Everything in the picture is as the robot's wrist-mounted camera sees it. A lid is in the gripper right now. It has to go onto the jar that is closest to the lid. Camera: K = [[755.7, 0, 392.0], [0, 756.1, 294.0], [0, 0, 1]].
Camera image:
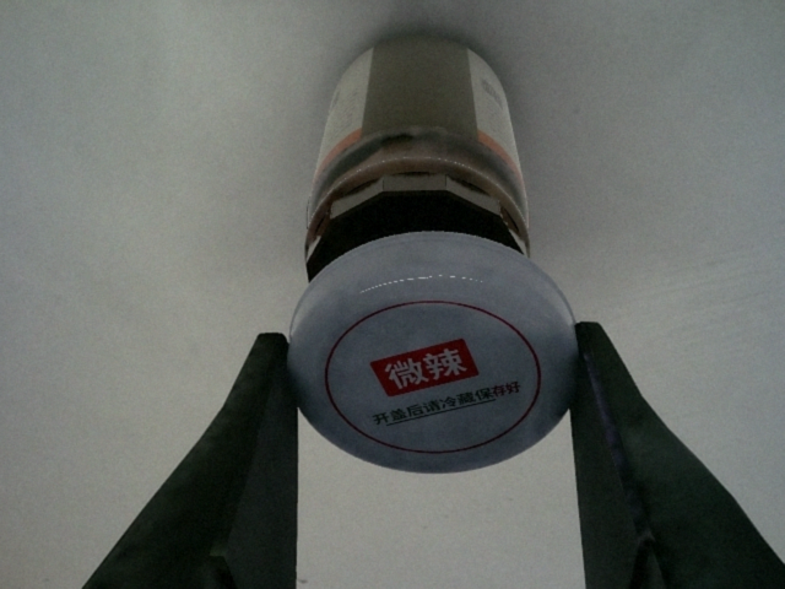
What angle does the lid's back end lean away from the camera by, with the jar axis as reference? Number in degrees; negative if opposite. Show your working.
Leading end at [432, 348]
10 mm back along its center line: [432, 380]
If it were straight, that would be at [432, 379]
The difference has a component of 0.9 px away from the camera
At about 3.45 px/mm, that's 0.9 / 3.45 = 0.3 mm
Its back end leans asin(0.3 / 10) = 2° that way, so its leading end points towards the camera
Answer: 2

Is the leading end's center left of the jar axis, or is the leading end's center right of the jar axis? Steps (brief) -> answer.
Leading end at [432, 348], jar at [416, 285]
Gap along the axis ≈ 26.2 mm
Pushed straight on, it lands at [430, 277]
Its miss has a component of 13.8 px right
Scale that way ≈ 4.02 px/mm
Offset = 13.8 / 4.02 = 3.4 mm
Answer: Right

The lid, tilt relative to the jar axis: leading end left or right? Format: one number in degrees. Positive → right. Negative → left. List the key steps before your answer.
Leading end at [432, 348]
10 mm back along its center line: [432, 380]
If it were straight, that would be at [432, 379]
The difference has a component of 0.6 px left
At about 4.77 px/mm, that's 0.6 / 4.77 = 0.1 mm
Its back end leans asin(0.1 / 10) = 1° that way, so its leading end points right
Answer: 1

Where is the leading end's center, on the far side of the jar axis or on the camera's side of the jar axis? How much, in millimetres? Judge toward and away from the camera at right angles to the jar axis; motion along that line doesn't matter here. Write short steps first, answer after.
Leading end at [432, 348], jar at [416, 285]
Gap along the axis ≈ 26.2 mm
Pushed straight on, it lands at [430, 277]
Its miss has a component of 8.1 px towards the camera
Scale that way ≈ 3.23 px/mm
Offset = 8.1 / 3.23 = 2.5 mm
Answer: 2.5 mm to the camera's side

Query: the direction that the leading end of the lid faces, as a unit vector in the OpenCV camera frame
[0.04, -0.63, 0.78]

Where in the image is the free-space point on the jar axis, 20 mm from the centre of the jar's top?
[416, 338]
